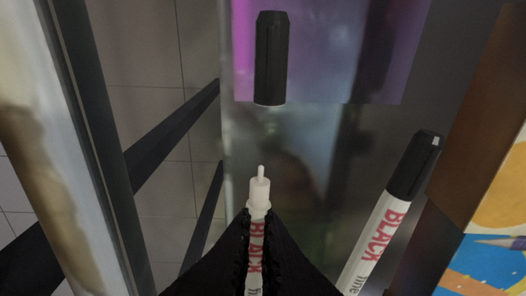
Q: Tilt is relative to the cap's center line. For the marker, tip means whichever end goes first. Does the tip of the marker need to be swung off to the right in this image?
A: No.
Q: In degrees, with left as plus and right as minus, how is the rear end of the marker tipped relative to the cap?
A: +2°
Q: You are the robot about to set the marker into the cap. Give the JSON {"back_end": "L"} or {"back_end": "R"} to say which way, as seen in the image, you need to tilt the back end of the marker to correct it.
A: {"back_end": "R"}
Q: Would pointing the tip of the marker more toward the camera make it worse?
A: No
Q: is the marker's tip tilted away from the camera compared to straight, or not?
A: yes
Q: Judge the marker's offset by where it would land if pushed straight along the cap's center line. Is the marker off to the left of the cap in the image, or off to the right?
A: It's off to the left.
